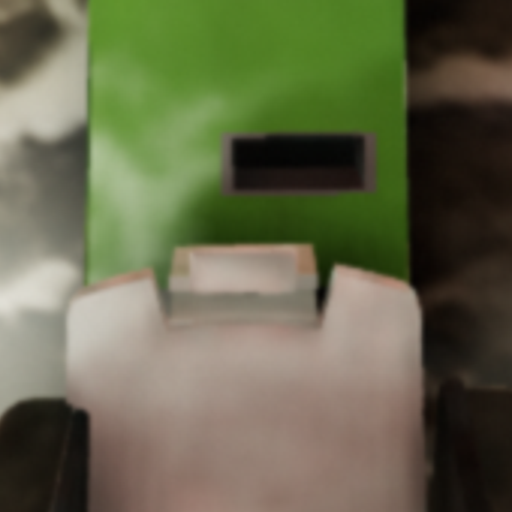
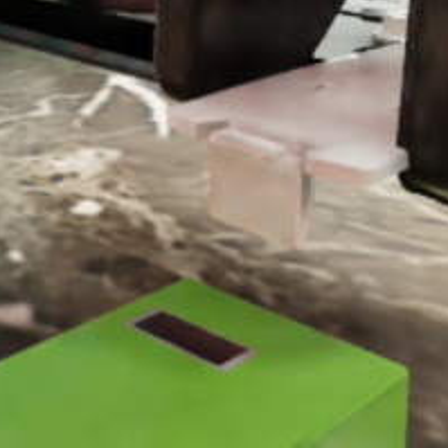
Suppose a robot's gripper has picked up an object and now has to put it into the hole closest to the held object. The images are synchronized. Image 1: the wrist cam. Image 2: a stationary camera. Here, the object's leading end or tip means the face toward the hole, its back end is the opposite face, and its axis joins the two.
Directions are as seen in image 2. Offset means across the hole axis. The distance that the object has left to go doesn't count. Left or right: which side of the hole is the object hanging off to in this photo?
right

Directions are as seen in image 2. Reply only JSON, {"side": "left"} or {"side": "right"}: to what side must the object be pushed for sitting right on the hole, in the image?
{"side": "left"}
